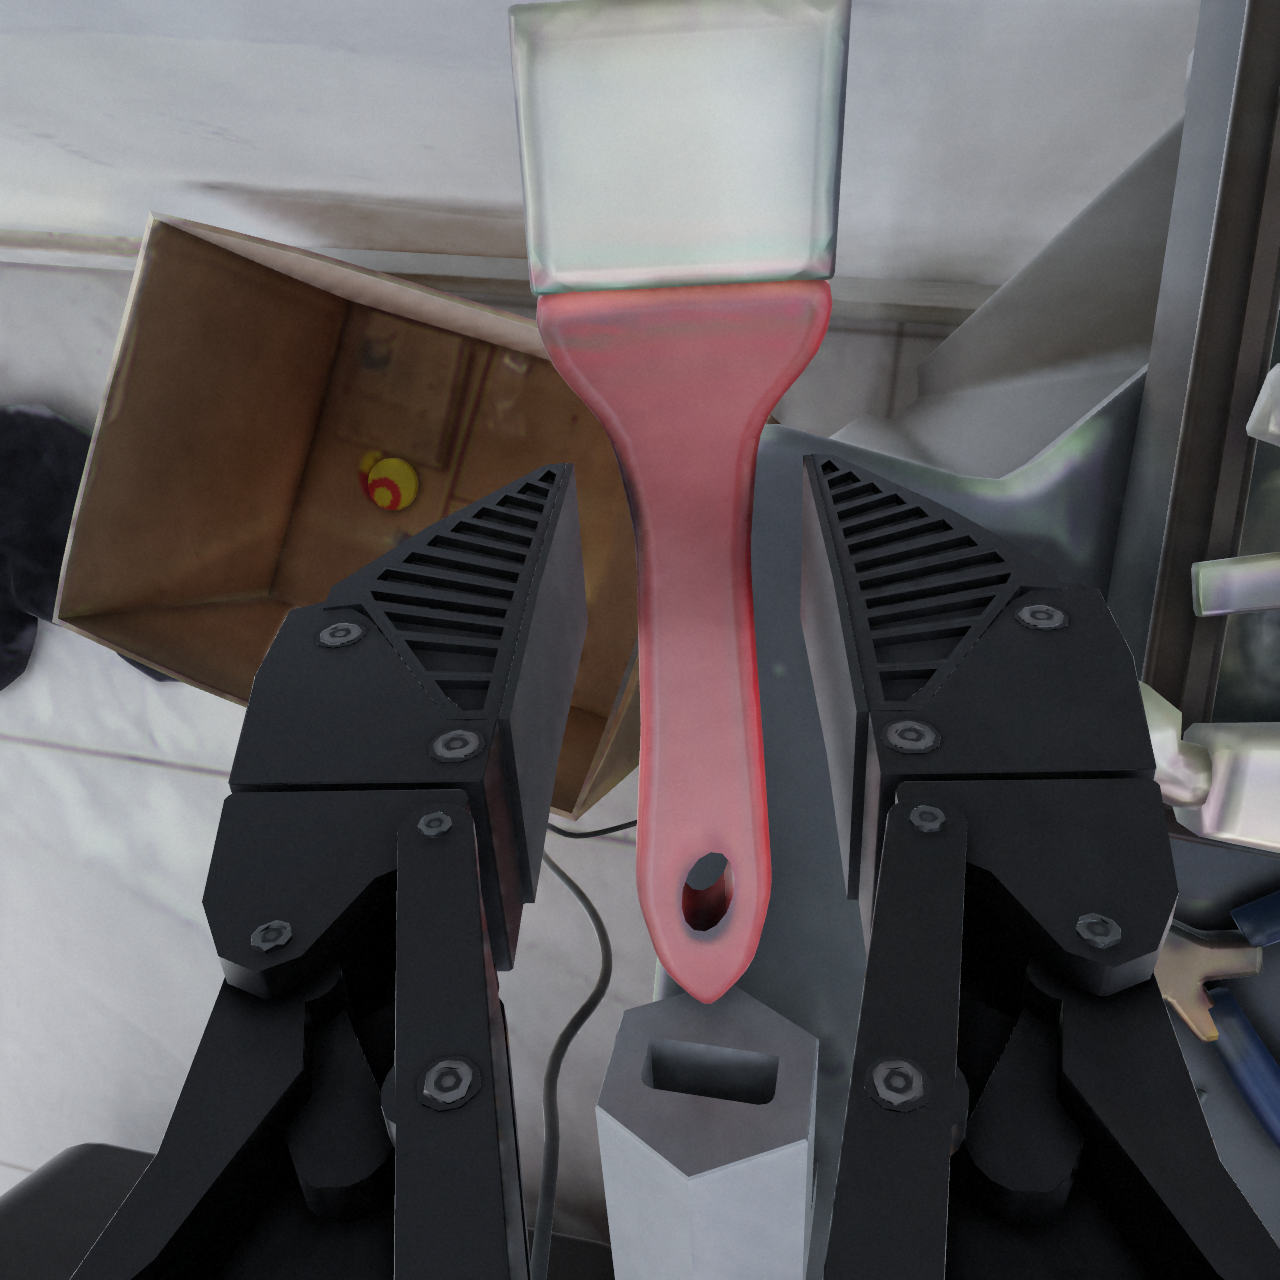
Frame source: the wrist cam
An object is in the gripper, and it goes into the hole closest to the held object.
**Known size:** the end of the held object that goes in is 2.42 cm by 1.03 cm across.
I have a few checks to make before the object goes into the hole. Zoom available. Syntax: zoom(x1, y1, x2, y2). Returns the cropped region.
zoom(440, 600, 1010, 1170)
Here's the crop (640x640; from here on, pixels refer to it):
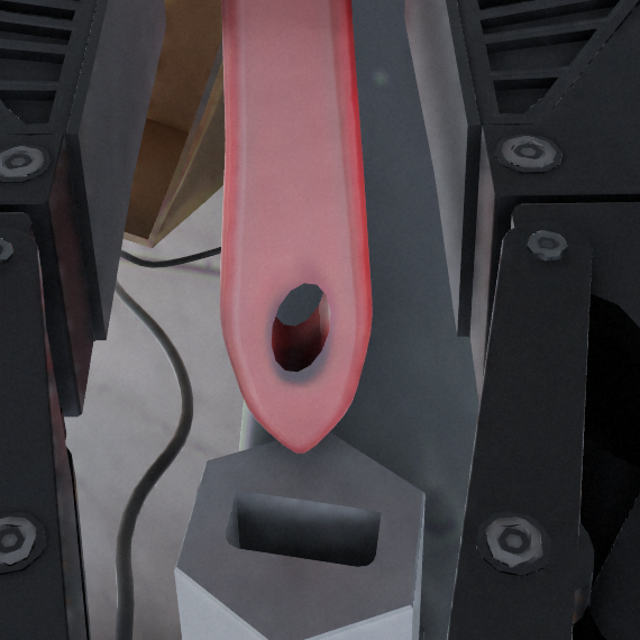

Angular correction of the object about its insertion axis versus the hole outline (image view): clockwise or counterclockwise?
clockwise

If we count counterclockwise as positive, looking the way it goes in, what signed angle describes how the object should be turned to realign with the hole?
-11.0°

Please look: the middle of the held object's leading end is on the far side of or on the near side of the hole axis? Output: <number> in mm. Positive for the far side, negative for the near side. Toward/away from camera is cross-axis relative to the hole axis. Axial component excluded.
11.6

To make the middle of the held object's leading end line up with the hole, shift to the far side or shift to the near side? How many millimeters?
near side, 11.6 mm

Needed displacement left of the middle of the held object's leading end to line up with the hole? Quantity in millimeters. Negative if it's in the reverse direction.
0.0

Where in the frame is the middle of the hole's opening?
[302, 528]

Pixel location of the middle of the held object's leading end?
[299, 435]

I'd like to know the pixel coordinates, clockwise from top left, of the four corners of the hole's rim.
[236, 490], [381, 511], [373, 569], [221, 545]

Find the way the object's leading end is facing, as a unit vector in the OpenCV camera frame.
[0.05, 0.85, 0.52]

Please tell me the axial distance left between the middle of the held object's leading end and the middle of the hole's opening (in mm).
9.5 mm

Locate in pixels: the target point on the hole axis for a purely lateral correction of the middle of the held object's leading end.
[301, 491]

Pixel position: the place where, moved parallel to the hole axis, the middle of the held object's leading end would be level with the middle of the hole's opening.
[300, 472]

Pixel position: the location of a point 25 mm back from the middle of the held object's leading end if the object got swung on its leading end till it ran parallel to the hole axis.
[296, 329]
